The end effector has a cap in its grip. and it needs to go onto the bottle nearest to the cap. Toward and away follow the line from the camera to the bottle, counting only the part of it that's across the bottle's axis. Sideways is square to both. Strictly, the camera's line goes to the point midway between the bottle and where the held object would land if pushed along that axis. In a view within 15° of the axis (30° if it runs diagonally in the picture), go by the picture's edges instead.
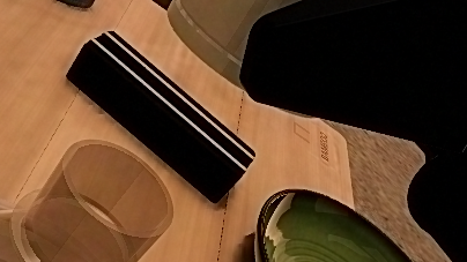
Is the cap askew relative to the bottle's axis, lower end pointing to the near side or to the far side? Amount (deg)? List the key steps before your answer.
If it were straight, the cap would be seen about 70° from end-on
It's seen about 75° from end-on
Its rear end leans 75 - 70 = 5° to the far side, so its lower end points to the near side
Answer: Near side, 5 degrees
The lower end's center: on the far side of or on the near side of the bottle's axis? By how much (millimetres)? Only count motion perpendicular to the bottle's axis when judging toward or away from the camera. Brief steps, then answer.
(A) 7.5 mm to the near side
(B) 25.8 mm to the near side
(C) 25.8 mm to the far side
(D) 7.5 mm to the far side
Lower end at [248, 60], bottle at [120, 186]
Gap along the axis ≈ 31.8 mm
Pushed straight on, it lands at [148, 181]
Its miss has a component of 21.3 px to the far side
Scale that way ≈ 2.84 px/mm
Offset = 21.3 / 2.84 = 7.5 mm
Answer: D
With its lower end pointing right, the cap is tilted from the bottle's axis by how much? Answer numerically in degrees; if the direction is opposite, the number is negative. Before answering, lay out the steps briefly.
Lower end at [248, 60]
10 mm back along its center line: [283, 7]
If it were straight, that would be at [287, 11]
The difference has a component of 5.9 px left
At about 6.21 px/mm, that's 5.9 / 6.21 = 1.0 mm
Its rear end leans asin(1.0 / 10) = 6° that way, so its lower end points right
Answer: +6
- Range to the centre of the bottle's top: 12.1 cm
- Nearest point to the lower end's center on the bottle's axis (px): [219, 58]
